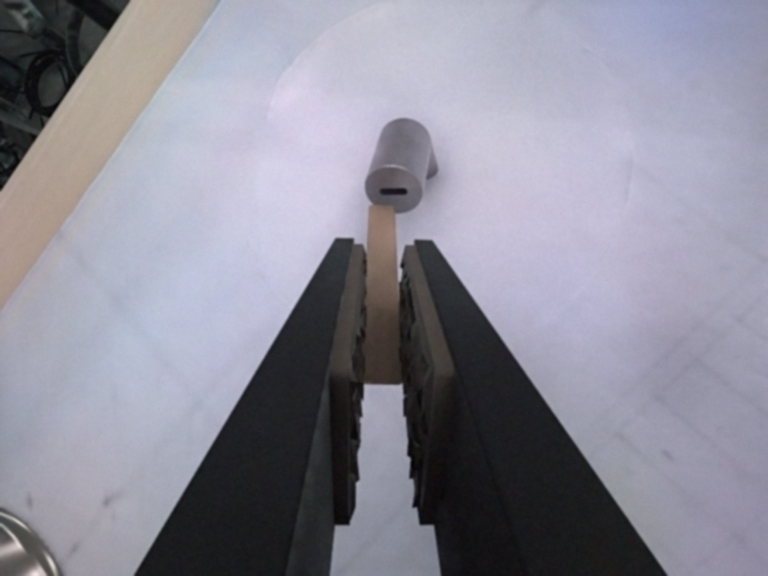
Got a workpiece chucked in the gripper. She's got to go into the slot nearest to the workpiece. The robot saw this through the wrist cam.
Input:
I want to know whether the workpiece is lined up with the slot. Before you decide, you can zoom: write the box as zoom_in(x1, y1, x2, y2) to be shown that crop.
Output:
zoom_in(320, 170, 460, 310)
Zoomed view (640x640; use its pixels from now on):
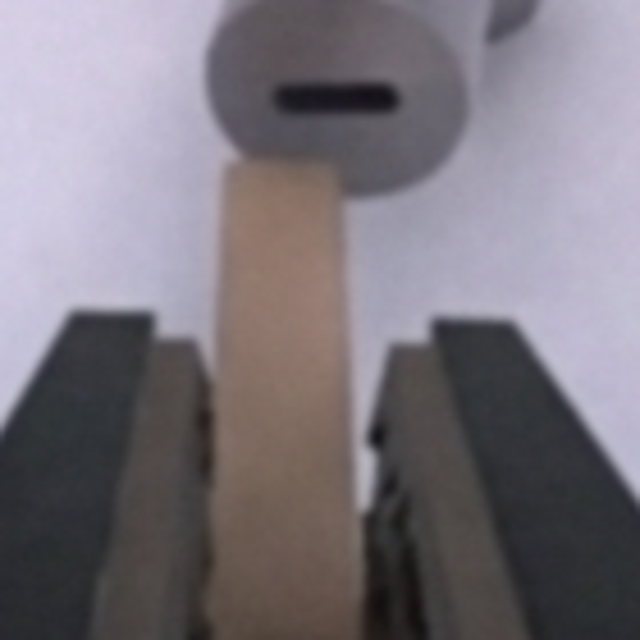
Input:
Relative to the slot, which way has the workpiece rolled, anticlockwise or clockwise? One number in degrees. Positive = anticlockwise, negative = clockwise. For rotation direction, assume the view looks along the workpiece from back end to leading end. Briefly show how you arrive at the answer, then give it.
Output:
Across its leading end, its midline runs from [222, 165] to [342, 171]
Matched to the slot, that would run from [223, 176] to [341, 160]
So it's rolled about 12° clockwise
So: -12
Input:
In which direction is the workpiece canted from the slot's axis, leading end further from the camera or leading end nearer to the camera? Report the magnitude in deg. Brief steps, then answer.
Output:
Leading end at [282, 168]
30 mm back along its center line: [283, 458]
If it were straight, that would be at [194, 505]
The difference has a component of 55.9 px nearer to the camera
At about 9.91 px/mm, that's 55.9 / 9.91 = 5.6 mm
Its back end leans asin(5.6 / 30) = 11° that way, so its leading end points further from the camera
So: 11 deg further
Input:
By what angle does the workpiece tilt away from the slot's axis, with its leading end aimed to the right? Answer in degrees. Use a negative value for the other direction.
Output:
-8
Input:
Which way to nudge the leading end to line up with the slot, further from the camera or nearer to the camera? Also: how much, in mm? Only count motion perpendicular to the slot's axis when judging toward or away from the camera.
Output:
3.9 mm nearer
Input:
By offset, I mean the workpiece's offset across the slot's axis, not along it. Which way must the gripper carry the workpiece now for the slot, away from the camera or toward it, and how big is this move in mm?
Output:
Toward the camera, 3.9 mm.
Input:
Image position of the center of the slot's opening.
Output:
[335, 99]
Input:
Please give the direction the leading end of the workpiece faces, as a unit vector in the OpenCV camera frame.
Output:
[-0.01, -0.72, 0.70]
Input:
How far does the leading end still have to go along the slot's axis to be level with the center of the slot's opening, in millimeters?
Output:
4.0 mm
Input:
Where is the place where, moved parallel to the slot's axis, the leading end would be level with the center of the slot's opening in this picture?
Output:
[292, 131]
